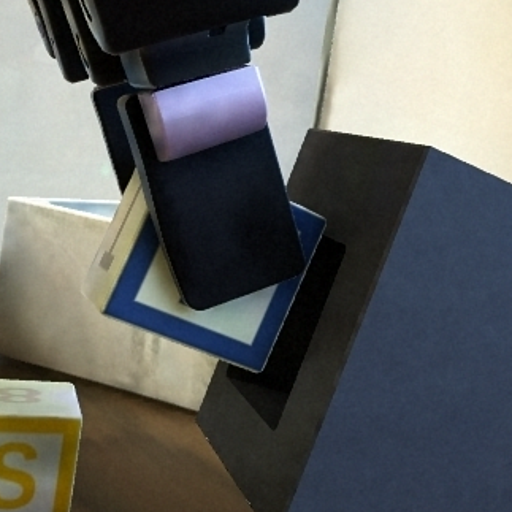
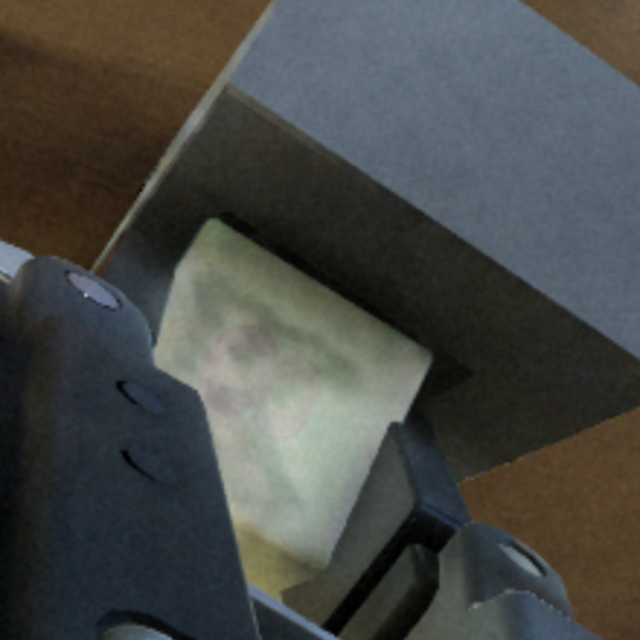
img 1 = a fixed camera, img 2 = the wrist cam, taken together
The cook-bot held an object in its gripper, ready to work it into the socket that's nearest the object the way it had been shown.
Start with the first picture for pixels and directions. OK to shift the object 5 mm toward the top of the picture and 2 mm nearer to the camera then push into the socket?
Not yet. That move goes the wrong way. Swing the object's back end 4° toward the bottom of the picture, pivoting on its leading end. Twist it 5° clockwise, as seen from its back end. Move the object 5 mm toward the bottom of the picture and 2 mm nearer to the camera. Then push it straight in.

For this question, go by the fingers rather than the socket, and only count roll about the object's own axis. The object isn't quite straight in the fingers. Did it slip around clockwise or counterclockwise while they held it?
It slipped around counterclockwise, 5 degrees.

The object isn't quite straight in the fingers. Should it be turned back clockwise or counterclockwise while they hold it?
It should be turned back clockwise, 5 degrees.
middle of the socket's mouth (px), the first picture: (280, 316)
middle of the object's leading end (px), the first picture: (271, 287)
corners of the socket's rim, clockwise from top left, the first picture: (285, 218), (347, 246), (274, 433), (224, 375)
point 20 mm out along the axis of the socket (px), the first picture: (182, 285)
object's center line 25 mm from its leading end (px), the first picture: (149, 235)
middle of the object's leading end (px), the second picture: (281, 336)
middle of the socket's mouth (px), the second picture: (295, 338)
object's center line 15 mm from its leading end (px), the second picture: (226, 434)
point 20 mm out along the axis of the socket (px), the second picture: (223, 471)
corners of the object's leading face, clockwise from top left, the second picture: (211, 210), (439, 351), (339, 440), (145, 321)
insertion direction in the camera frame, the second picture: [0.45, -0.72, 0.52]
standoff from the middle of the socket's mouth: 3 mm
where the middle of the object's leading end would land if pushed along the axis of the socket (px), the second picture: (291, 316)
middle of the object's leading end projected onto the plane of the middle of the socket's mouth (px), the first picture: (285, 291)

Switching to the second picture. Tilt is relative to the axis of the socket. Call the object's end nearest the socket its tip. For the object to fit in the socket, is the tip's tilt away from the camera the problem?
Yes

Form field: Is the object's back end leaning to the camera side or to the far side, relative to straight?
The back end leans 4° to the camera side.
